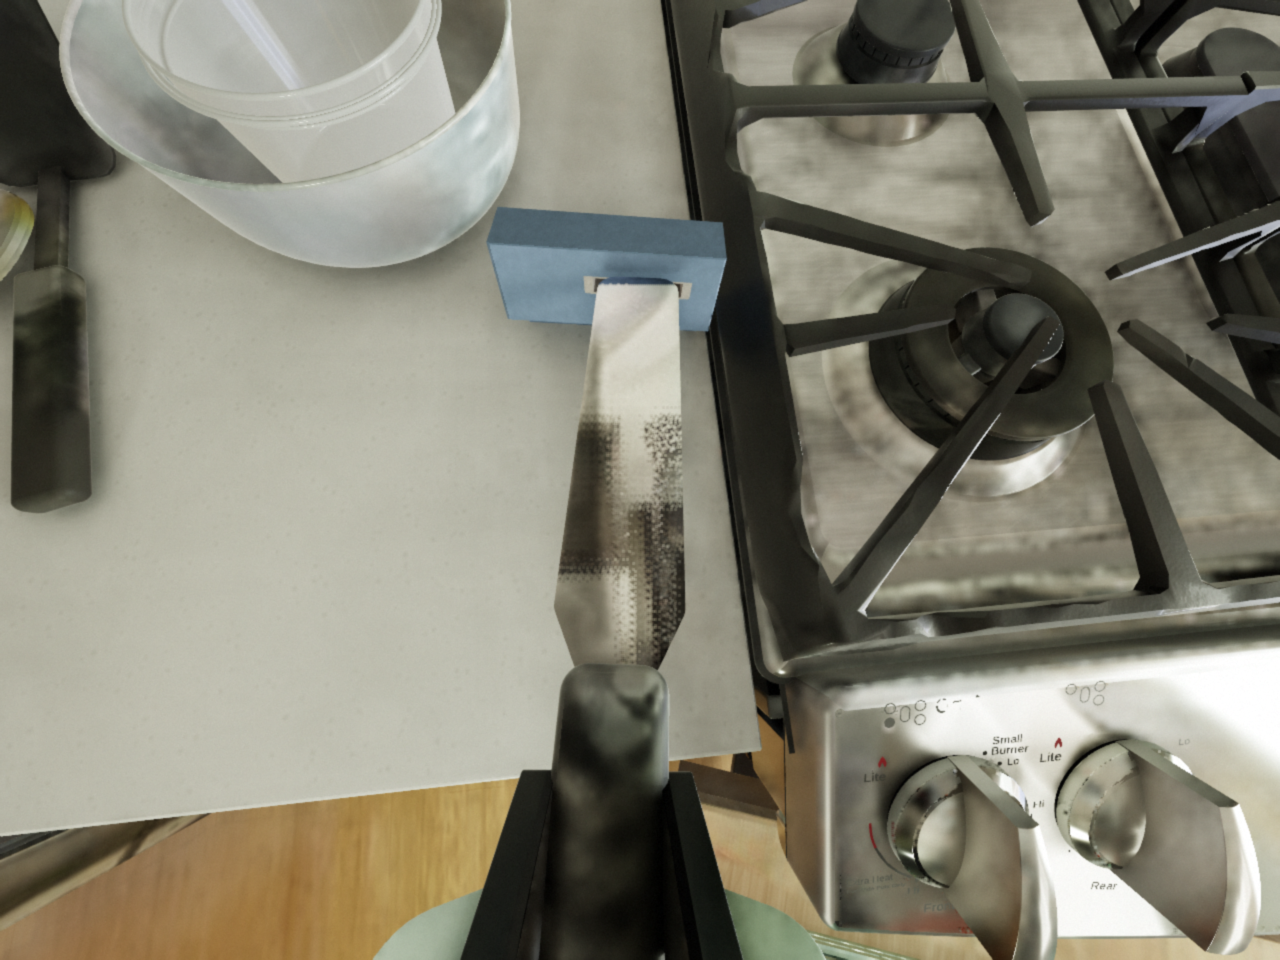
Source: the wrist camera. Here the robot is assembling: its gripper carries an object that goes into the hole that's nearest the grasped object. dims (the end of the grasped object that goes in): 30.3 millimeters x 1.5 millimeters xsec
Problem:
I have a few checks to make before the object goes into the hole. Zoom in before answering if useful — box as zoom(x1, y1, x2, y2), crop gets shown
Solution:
zoom(410, 180, 810, 580)
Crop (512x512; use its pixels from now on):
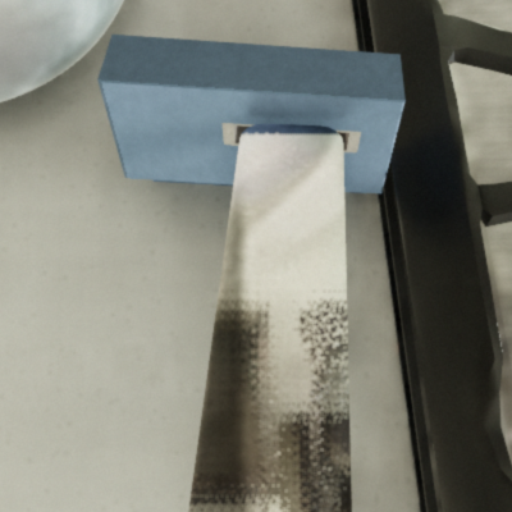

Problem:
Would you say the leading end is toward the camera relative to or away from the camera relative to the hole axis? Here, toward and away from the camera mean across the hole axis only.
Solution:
Toward

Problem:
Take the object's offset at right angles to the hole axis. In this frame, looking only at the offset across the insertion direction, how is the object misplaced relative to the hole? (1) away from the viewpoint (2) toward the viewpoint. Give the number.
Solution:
2

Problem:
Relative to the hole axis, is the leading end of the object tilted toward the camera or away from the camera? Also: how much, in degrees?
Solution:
0.9° toward

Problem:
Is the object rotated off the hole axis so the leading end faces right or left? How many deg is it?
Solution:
0.5° right

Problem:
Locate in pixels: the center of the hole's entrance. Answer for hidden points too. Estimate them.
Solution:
[291, 138]

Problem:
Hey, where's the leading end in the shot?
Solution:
[292, 126]

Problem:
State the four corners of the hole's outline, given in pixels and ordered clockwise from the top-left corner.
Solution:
[233, 125], [349, 133], [346, 151], [234, 144]

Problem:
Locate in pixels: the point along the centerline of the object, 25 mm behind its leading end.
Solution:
[289, 187]

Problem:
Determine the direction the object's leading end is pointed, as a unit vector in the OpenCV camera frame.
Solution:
[0.04, -0.89, 0.45]

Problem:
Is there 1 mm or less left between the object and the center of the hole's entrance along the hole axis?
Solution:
No

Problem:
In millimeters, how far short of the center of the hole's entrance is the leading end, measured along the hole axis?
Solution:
4.1 mm

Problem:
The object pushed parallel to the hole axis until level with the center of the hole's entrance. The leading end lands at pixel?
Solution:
[292, 117]

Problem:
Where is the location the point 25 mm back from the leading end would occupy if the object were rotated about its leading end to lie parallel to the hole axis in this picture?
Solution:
[289, 186]

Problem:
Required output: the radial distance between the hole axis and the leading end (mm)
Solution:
7.5
